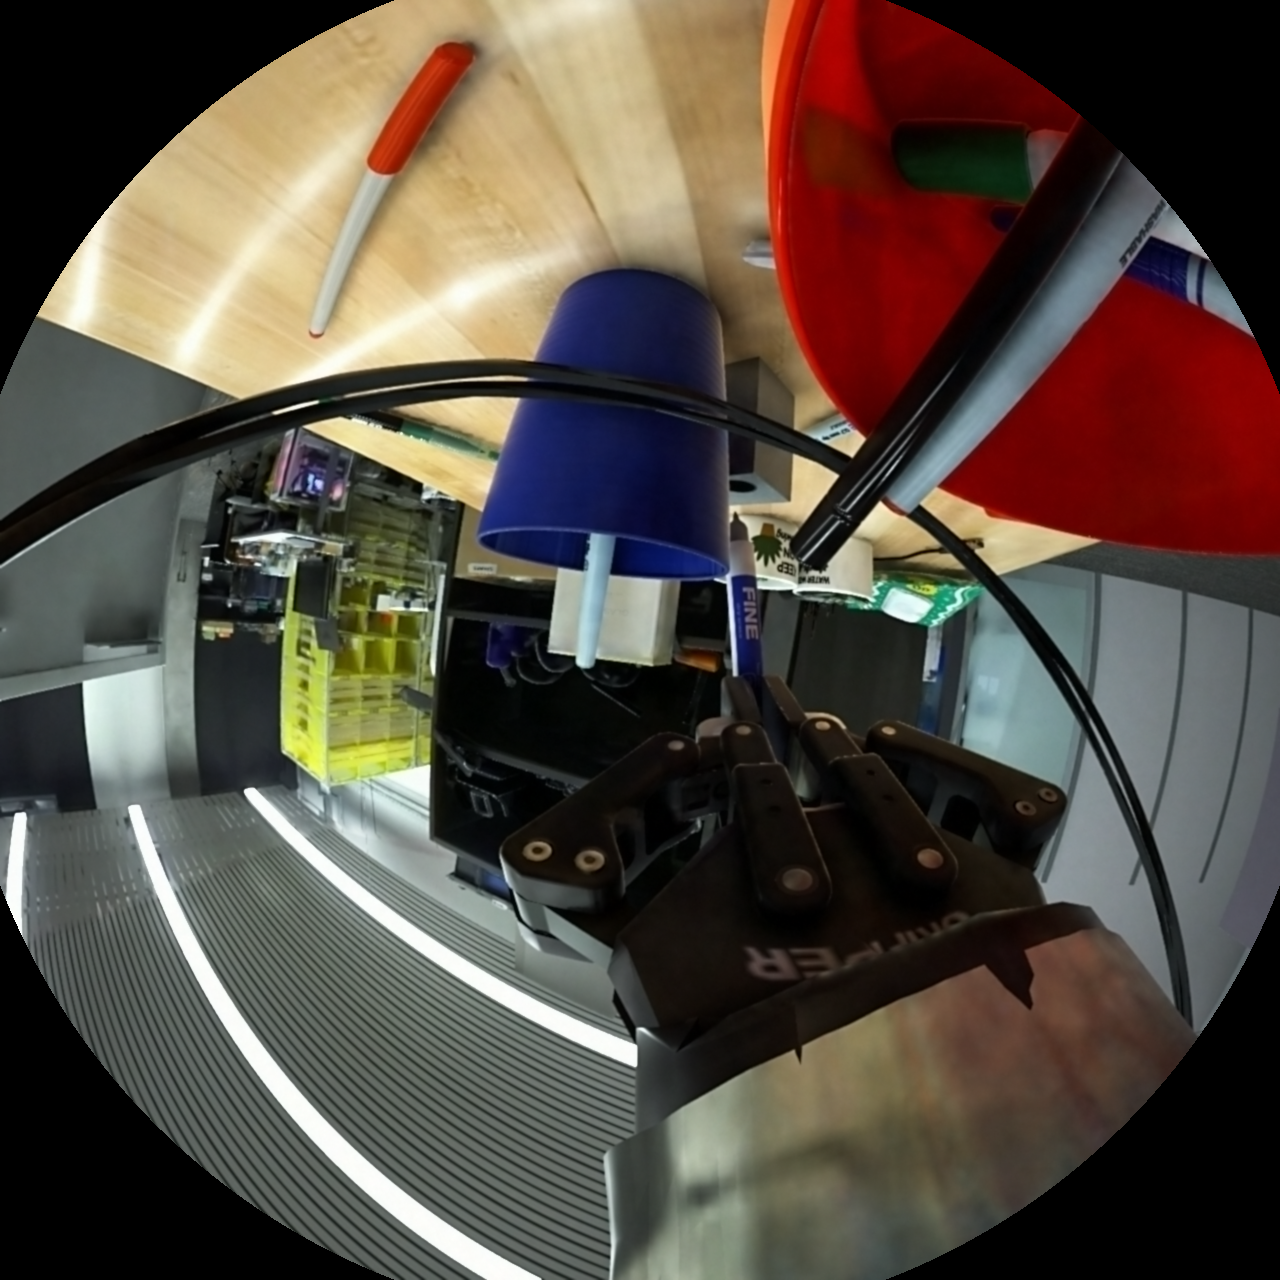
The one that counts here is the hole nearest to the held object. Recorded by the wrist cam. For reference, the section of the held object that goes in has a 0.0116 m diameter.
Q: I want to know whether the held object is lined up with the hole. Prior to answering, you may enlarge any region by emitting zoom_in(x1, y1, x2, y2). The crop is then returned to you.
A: zoom_in(610, 400, 820, 610)
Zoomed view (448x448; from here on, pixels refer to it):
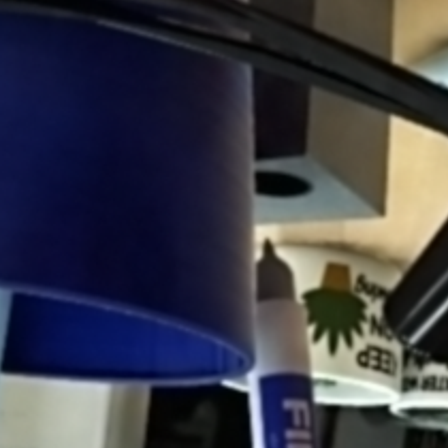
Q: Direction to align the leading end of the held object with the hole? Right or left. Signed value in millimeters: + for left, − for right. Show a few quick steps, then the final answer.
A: Leading end at (267, 238), hole at (272, 184)
Gap along the axis ≈ 11.2 mm
Pushed straight in, it lands at (271, 182)
Its miss has a component of 1.2 px left
Scale that way ≈ 5.27 px/mm
Offset = 1.2 / 5.27 = 0.2 mm
So: -0.2
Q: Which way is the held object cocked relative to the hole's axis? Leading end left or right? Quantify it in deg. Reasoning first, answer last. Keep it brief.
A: Leading end at (267, 238)
30 mm back along its center line: (281, 390)
If it were straight, that would be at (251, 396)
The difference has a component of 28.2 px right
At about 5.55 px/mm, that's 28.2 / 5.55 = 5.1 mm
Its back end leans asin(5.1 / 30) = 10° that way, so its leading end points left
So: 10° left
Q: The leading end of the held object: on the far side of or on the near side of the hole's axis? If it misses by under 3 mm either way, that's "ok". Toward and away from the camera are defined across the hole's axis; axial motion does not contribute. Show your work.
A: Leading end at (267, 238), hole at (272, 184)
Gap along the axis ≈ 11.2 mm
Pushed straight in, it lands at (271, 182)
Its miss has a component of 1.9 px to the near side
Scale that way ≈ 1.72 px/mm
Offset = 1.9 / 1.72 = 1.1 mm
So: ok
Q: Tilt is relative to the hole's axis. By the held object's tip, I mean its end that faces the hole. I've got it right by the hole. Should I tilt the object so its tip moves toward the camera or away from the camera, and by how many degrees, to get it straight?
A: Tip toward the camera, 11°
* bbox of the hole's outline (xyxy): [236, 171, 309, 196]
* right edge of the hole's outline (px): (309, 188)
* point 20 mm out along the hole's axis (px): (264, 285)
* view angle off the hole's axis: 71°
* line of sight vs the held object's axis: 63°
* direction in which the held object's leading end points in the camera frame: [-0.02, -0.98, 0.20]
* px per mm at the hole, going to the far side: 1.7
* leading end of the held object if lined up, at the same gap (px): (268, 240)
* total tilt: 14°
